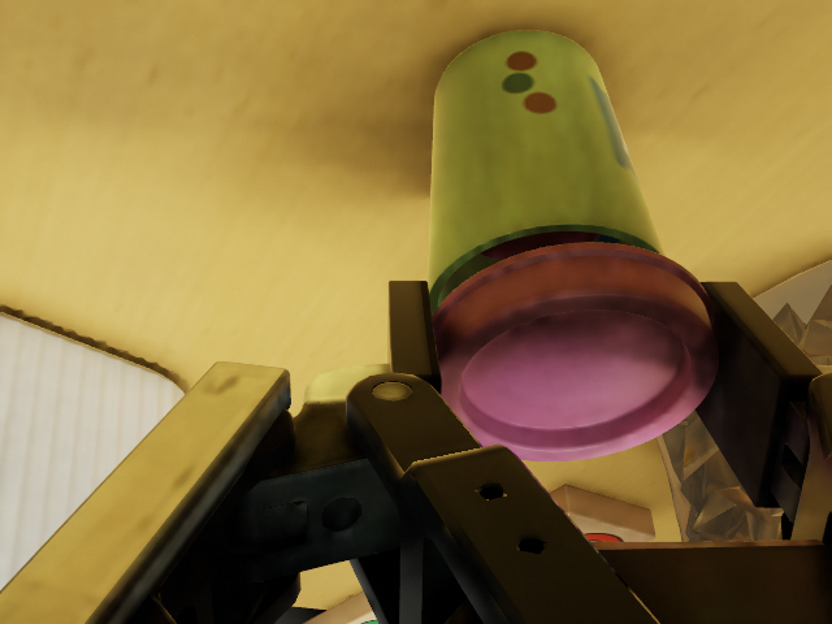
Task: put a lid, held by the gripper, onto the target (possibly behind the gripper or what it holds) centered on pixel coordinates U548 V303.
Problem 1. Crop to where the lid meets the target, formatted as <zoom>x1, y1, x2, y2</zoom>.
<zoom>250, 130, 720, 600</zoom>
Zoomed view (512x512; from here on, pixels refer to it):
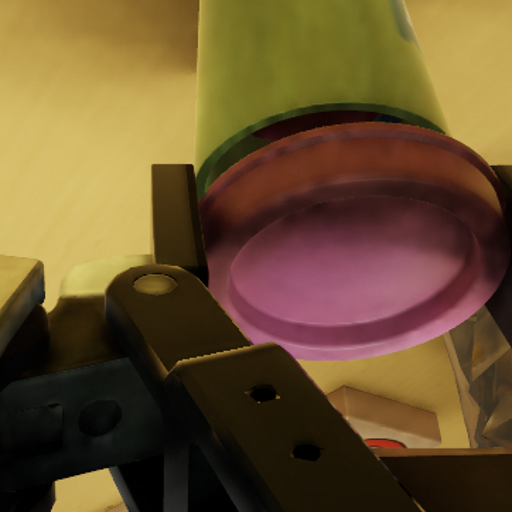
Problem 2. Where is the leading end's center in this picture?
(344, 231)
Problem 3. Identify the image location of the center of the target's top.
(325, 188)
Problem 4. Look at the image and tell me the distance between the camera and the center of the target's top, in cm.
17.8 cm
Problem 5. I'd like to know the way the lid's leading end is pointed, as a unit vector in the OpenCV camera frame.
[-0.04, -0.76, 0.65]
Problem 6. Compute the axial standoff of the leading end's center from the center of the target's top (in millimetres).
13.1
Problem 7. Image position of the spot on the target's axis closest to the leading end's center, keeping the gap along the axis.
(335, 254)
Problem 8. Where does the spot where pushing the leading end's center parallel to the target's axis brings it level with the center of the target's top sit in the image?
(333, 164)
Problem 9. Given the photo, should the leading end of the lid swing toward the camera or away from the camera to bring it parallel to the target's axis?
Toward
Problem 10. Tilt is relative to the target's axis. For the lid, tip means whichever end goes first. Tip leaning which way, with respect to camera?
Away from the camera.
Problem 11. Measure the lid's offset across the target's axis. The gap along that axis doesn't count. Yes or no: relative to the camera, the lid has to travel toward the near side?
No
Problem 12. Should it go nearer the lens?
No
